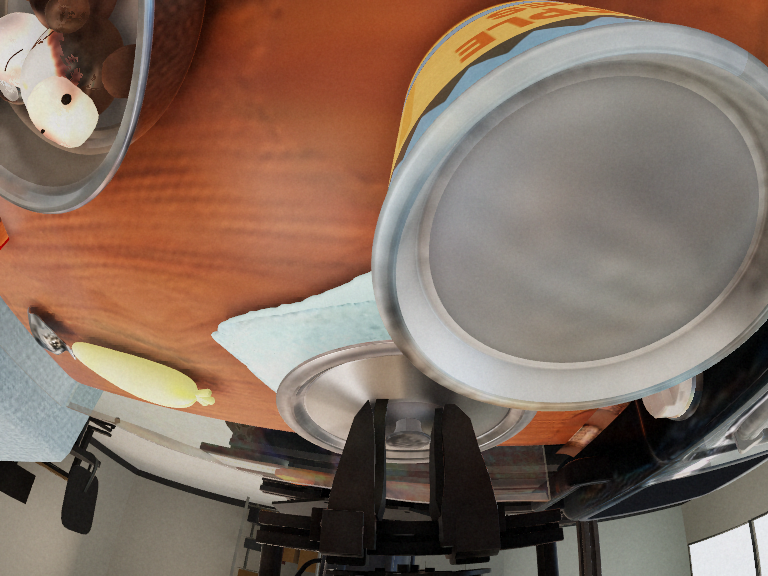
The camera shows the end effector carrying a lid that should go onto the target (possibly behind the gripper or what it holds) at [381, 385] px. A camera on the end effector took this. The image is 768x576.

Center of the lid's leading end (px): (408, 412)
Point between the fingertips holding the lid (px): (408, 420)
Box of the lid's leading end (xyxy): [297, 347, 518, 451]
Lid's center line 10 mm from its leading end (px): (408, 436)
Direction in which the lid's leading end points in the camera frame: [0.03, -0.70, 0.72]
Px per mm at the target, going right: 2.4
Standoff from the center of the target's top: 13 mm
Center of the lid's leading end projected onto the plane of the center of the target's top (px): (410, 384)
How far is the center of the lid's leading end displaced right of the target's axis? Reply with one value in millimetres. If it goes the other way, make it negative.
+12
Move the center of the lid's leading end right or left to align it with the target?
Left
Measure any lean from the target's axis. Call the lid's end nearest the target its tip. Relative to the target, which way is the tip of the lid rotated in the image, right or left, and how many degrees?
Left, 3 degrees
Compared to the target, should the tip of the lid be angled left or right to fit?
Right.
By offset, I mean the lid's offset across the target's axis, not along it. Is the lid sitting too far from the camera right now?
No
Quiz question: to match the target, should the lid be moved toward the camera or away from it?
Away from it
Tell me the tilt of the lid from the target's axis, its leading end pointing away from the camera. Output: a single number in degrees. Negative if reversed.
+1
